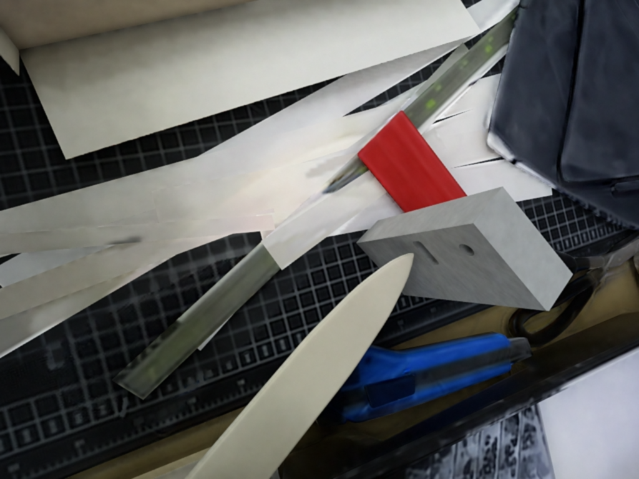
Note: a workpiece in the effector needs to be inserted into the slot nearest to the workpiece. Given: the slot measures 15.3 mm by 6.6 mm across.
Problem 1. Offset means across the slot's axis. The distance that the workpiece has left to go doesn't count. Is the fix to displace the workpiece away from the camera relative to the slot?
No
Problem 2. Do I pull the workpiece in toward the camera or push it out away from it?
Pull it in toward the camera, 4 mm.
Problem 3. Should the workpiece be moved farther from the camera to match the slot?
No
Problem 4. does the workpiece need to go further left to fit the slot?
no
